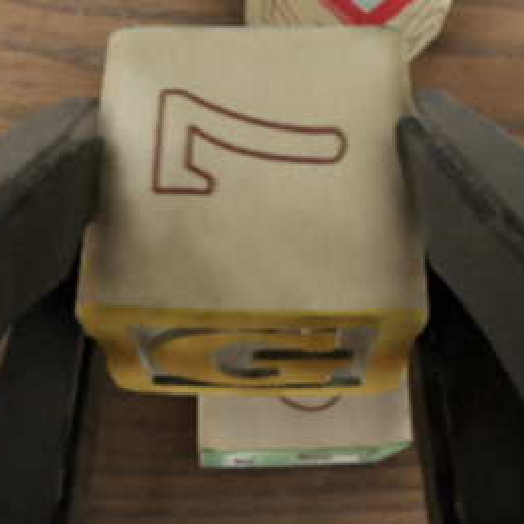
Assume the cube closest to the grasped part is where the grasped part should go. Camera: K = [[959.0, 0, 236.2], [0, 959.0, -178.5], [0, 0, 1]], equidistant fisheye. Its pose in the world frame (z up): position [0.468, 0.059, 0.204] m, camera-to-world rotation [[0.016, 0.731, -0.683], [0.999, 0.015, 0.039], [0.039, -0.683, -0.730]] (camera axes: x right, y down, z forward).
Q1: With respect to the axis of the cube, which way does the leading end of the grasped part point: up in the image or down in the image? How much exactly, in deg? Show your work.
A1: Leading end at (258, 274)
30 mm back along its center line: (253, 159)
If it were straight, that would be at (278, 183)
The difference has a component of 24.5 px up in the image
At about 10.1 px/mm, that's 24.5 / 10.1 = 2.4 mm
Its top leans asin(2.4 / 30) = 5° that way, so its leading end points down in the image
So: 5° down
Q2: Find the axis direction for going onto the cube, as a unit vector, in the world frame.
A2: [0.00, 0.00, -1.00]
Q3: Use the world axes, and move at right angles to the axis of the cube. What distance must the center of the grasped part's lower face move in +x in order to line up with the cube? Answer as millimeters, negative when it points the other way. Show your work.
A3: Move right ≈ 8.1 mm, along [0.02, 1.00, 0.00]
Move down in the image ≈ 3.7 mm, along [1.00, -0.02, 0.00]
x: 8.1 × 0.02 + 3.7 × 1.0 = 3.9 mm
So: 3.9
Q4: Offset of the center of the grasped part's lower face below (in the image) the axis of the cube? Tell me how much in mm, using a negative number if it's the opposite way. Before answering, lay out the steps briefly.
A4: Leading end at (258, 274), cube at (304, 349)
Gap along the axis ≈ 27.7 mm
Pushed straight on, it lands at (247, 326)
Its miss has a component of 24.2 px up in the image
Scale that way ≈ 6.58 px/mm
Offset = 24.2 / 6.58 = 3.7 mm
So: -3.7
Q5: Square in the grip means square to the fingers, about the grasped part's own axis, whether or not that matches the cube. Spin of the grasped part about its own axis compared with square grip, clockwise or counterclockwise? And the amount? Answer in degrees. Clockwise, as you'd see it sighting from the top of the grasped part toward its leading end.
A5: 1° clockwise
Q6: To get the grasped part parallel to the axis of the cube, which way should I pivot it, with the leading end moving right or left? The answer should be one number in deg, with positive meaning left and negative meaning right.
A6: 4
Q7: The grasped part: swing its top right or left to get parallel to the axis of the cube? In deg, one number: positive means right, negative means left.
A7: 4
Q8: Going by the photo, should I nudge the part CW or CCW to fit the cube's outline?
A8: Nudge it 2° CCW.
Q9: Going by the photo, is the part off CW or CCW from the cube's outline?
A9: It's off 2° CW.
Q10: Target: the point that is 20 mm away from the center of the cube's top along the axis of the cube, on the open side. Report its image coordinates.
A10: (321, 318)
